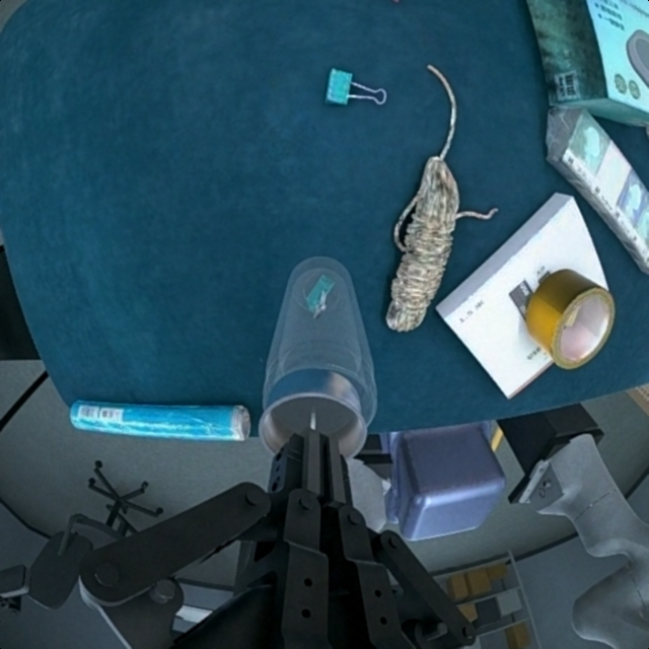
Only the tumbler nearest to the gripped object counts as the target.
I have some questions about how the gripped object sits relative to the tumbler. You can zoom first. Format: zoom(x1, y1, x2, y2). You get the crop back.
zoom(230, 290, 420, 480)
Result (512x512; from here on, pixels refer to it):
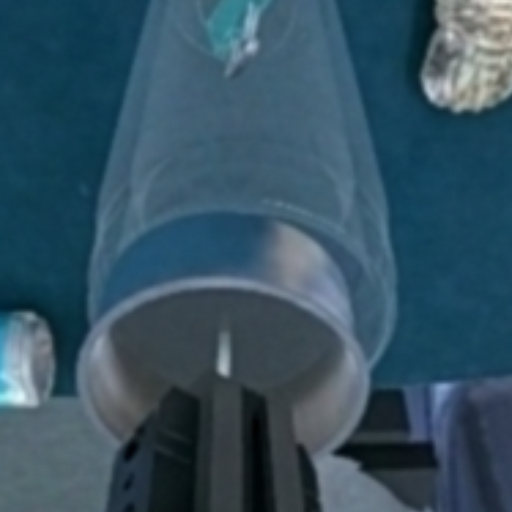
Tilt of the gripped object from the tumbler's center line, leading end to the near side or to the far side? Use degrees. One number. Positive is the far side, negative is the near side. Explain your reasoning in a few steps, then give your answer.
If it were straight, the gripped object would be seen about 43° from end-on
It's seen about 40° from end-on
Its rear end leans 43 - 40 = 3° to the near side, so its leading end points to the far side
Answer: 3
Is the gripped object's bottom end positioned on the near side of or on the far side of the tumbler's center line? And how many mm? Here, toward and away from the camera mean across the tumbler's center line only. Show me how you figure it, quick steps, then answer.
Leading end at (225, 314), tumbler at (242, 324)
Gap along the axis ≈ 2.8 mm
Pushed straight in, it lands at (225, 304)
Its miss has a component of 19.6 px to the near side
Scale that way ≈ 3.72 px/mm
Offset = 19.6 / 3.72 = 5.3 mm
Answer: near side, 5.3 mm
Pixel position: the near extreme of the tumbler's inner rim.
(244, 213)
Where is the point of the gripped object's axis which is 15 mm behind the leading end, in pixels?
(223, 367)
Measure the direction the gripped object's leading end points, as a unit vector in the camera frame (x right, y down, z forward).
[0.00, -0.42, 0.91]
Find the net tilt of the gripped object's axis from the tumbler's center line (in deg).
3 deg
